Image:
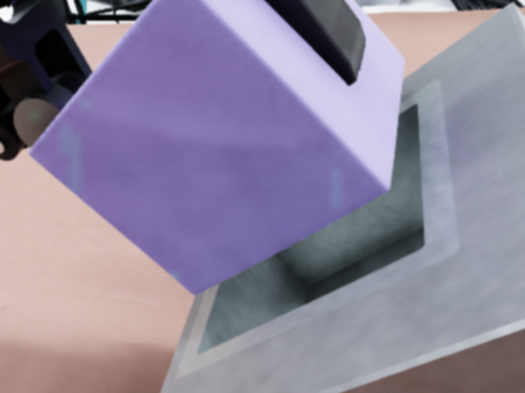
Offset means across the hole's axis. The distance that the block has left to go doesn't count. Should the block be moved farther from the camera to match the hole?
No
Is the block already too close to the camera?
No
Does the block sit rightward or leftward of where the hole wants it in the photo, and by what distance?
Rightward, 7.0 mm
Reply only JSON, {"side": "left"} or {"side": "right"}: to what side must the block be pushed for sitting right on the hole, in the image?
{"side": "left"}
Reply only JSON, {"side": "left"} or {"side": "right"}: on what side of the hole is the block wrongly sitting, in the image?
{"side": "right"}
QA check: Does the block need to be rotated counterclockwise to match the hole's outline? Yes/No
Yes
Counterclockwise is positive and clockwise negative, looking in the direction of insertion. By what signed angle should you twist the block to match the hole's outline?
+3.9°
